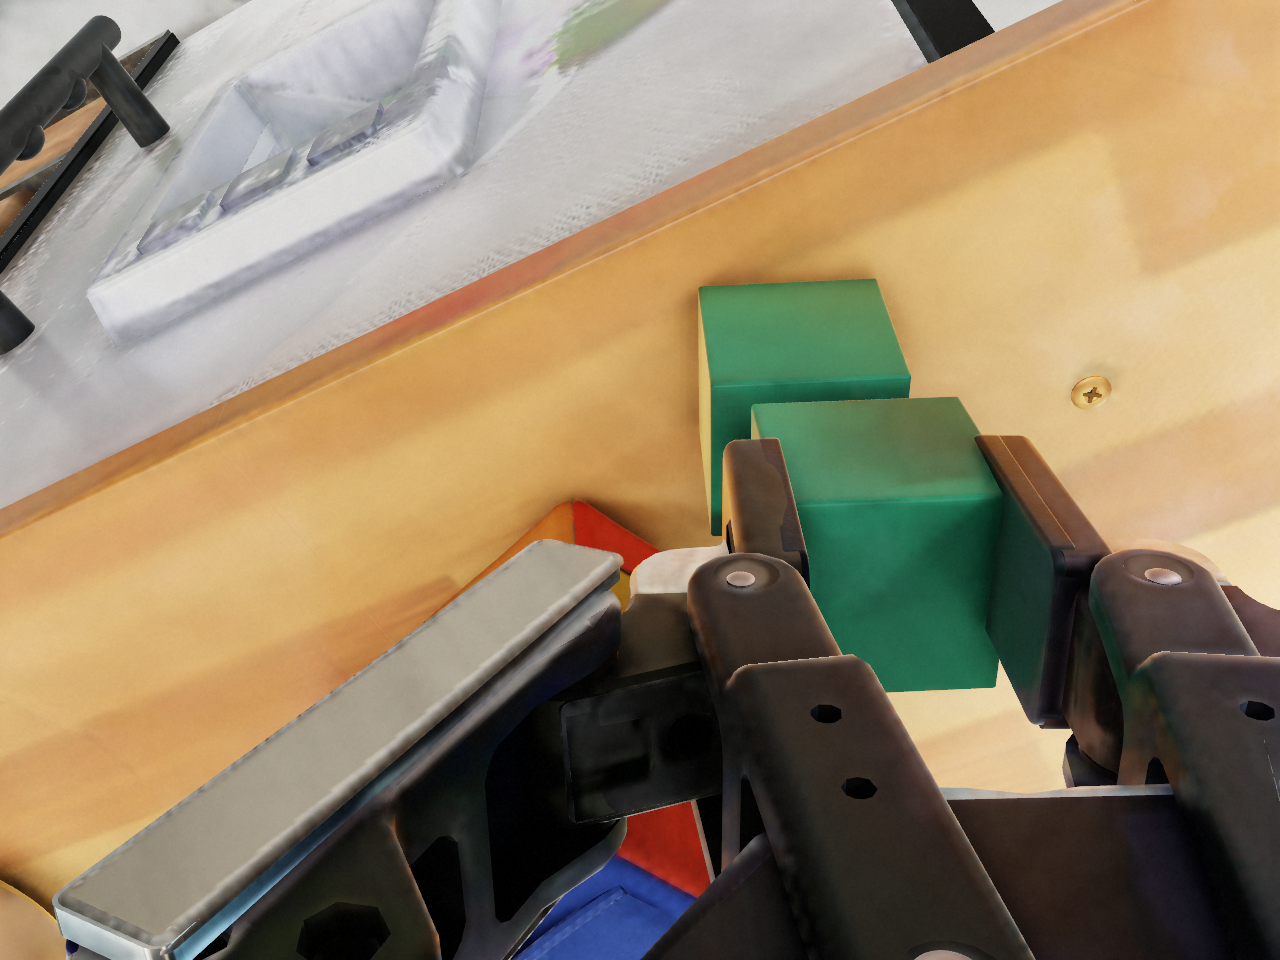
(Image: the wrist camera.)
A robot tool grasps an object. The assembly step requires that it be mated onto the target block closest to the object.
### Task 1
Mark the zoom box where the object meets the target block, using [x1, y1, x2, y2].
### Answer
[600, 300, 1160, 860]
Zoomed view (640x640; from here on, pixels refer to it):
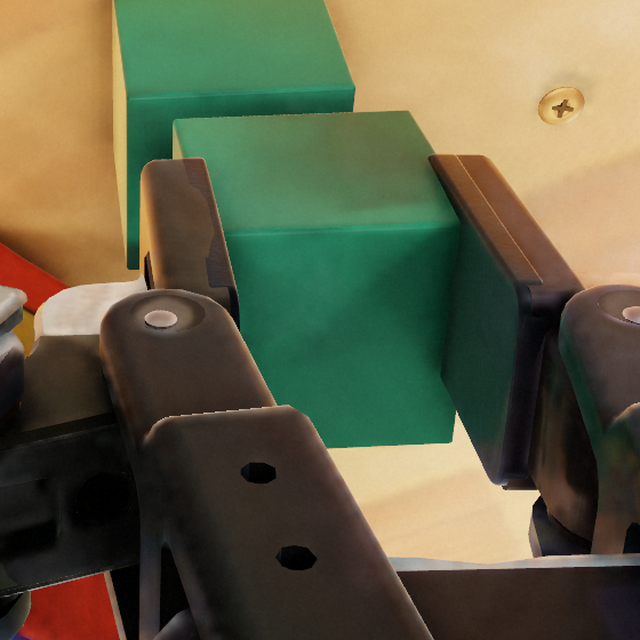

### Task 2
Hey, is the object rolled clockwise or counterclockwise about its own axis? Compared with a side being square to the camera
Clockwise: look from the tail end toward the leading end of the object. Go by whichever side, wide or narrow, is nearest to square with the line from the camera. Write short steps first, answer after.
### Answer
Across its leading end, its midline runs from (170, 222) to (400, 213)
Square to the camera, that would run from (177, 257) to (396, 177)
So it's rolled about 21° clockwise
Final answer: Clockwise

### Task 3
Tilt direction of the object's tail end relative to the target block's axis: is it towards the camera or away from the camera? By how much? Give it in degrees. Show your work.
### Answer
Leading end at (285, 217)
20 mm back along its center line: (317, 300)
If it were straight, that would be at (313, 324)
The difference has a component of 20.7 px towards the camera
At about 6.29 px/mm, that's 20.7 / 6.29 = 3.3 mm
Its tail end leans asin(3.3 / 20) = 9° that way, so its leading end points away from the camera
Final answer: Towards, 9°

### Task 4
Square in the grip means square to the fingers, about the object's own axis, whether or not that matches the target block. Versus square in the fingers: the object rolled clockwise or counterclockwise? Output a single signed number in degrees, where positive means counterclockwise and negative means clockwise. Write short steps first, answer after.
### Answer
Across its leading end, its midline runs from (170, 222) to (400, 213)
Square in the fingers, that would run from (170, 221) to (400, 213)
So it's rolled about 0°
Final answer: 0

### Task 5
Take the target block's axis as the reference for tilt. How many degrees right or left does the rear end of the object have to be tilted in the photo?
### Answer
3° left.

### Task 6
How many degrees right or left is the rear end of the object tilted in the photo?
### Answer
3° right.

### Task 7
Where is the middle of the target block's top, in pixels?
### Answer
(236, 183)

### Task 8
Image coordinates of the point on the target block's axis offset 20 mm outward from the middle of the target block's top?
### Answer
(258, 282)

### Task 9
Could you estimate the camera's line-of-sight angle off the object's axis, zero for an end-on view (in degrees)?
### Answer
31°

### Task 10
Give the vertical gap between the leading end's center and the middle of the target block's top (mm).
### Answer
9.3 mm

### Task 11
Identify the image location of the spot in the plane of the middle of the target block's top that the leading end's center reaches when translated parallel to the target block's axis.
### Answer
(274, 174)
